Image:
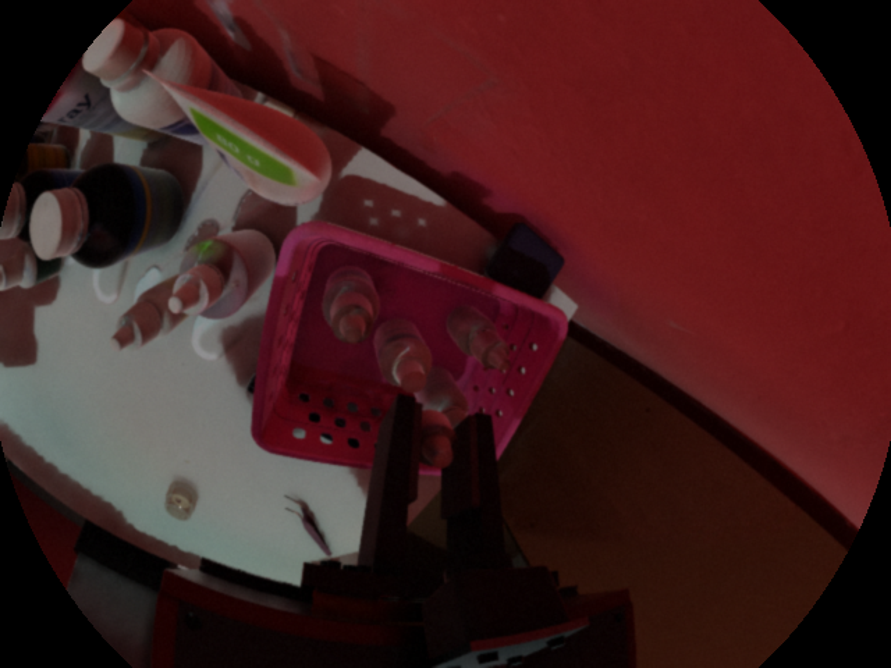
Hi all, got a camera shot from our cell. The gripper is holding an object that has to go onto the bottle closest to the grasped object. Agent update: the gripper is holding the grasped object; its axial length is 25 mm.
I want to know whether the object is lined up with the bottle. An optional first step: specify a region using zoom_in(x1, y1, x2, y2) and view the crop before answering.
zoom_in(350, 360, 510, 520)
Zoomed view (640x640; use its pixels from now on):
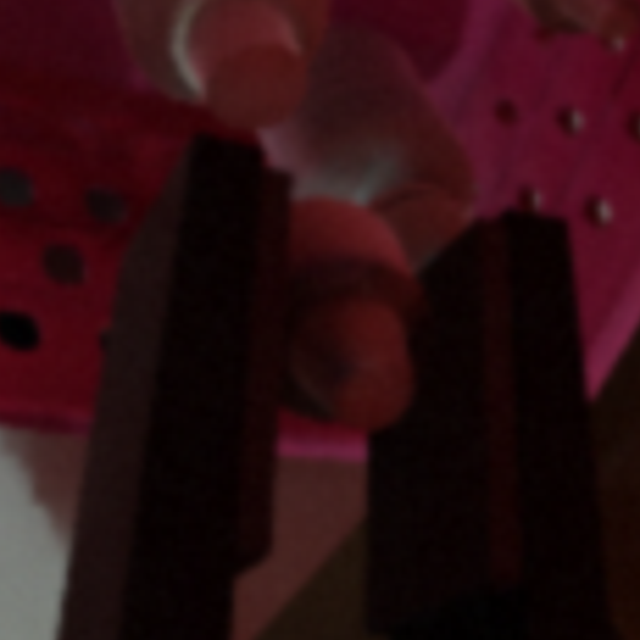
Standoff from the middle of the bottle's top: 34.2 mm
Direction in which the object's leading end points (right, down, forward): [-0.26, -0.12, 0.96]
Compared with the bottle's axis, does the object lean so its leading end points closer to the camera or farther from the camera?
Farther
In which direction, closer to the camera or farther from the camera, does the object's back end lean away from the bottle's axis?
Closer
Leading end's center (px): [311, 281]
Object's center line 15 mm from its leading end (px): [344, 345]
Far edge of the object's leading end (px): [343, 354]
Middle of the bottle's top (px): [257, 87]
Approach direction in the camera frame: [-0.30, -0.39, 0.87]
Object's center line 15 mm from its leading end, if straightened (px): [351, 378]
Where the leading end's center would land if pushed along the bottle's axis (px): [243, 110]
